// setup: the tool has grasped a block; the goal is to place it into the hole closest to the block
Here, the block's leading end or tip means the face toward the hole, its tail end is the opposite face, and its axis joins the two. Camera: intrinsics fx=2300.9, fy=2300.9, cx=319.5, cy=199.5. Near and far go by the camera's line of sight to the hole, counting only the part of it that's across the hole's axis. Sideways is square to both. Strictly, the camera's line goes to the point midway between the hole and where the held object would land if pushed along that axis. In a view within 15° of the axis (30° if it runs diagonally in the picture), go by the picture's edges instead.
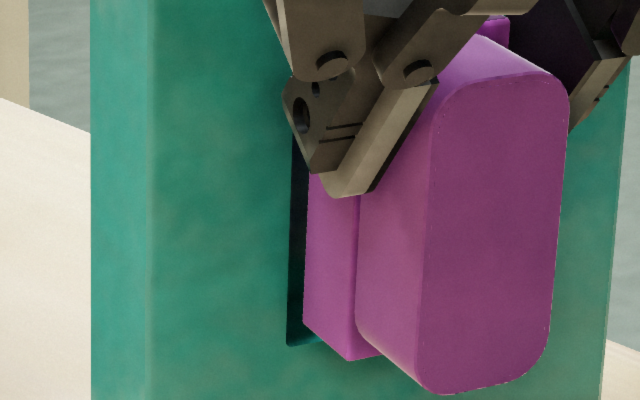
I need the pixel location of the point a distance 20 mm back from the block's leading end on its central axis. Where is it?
[435, 197]
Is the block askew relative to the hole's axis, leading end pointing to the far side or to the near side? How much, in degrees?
1° to the near side
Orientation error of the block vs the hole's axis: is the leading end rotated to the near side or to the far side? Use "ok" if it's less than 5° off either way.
ok
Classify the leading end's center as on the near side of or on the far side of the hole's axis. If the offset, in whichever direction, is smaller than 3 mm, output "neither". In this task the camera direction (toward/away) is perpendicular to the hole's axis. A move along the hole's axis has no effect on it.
neither
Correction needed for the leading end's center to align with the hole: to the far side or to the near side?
Far side
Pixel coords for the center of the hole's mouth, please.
[374, 168]
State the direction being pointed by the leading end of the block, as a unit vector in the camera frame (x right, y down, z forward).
[-0.48, -0.36, 0.80]
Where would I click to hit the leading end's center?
[380, 159]
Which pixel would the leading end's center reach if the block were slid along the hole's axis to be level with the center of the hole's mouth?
[373, 154]
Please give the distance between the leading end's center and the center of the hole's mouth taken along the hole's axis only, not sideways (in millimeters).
3
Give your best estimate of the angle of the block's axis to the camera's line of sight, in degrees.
37
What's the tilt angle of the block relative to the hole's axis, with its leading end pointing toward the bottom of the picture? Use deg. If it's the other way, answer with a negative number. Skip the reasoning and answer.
-1
